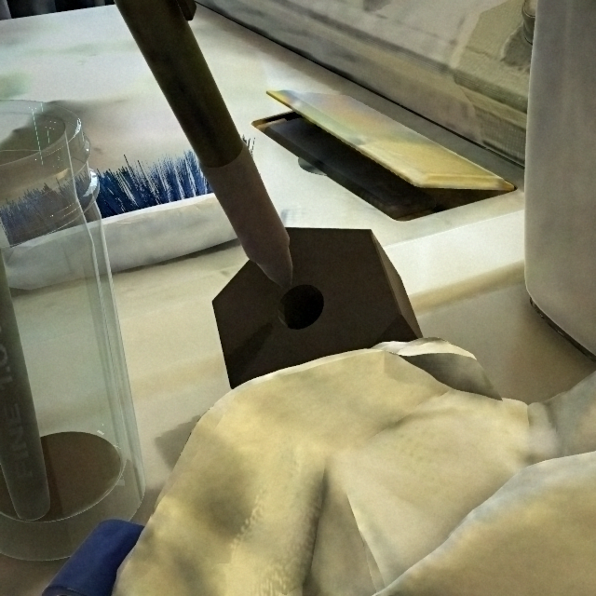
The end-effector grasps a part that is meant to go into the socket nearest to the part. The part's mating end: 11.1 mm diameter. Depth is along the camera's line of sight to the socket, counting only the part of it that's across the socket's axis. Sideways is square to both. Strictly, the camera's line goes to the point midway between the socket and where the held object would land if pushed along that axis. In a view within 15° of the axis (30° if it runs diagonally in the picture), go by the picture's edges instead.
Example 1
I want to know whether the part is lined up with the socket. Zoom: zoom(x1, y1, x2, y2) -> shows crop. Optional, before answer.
zoom(200, 190, 370, 360)
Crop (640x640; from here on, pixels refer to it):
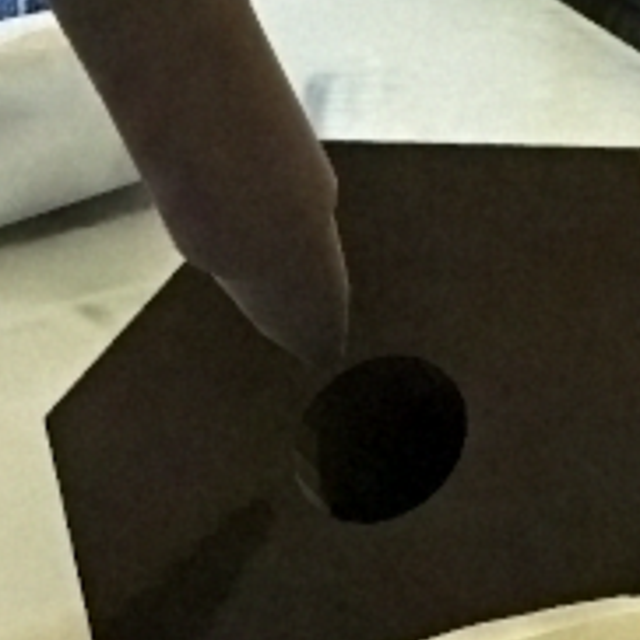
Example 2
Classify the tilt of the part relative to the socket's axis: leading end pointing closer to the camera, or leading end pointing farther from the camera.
closer
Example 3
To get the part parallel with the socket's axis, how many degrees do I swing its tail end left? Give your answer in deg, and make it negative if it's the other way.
10
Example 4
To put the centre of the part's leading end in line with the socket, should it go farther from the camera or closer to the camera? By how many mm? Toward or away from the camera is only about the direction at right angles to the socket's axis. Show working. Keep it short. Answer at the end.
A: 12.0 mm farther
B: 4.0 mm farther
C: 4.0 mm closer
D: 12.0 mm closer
Leading end at (326, 352), socket at (379, 438)
Gap along the axis ≈ 5.9 mm
Pushed straight in, it lands at (360, 391)
Its miss has a component of 47.6 px farther from the camera
Scale that way ≈ 11.86 px/mm
Offset = 47.6 / 11.86 = 4.0 mm
Answer: C
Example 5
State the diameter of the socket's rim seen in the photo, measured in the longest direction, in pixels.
186 px
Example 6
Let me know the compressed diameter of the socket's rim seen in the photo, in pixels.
151 px
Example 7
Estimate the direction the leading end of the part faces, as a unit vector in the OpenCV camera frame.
[0.28, 0.57, 0.77]
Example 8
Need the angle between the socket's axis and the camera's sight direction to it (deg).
35°
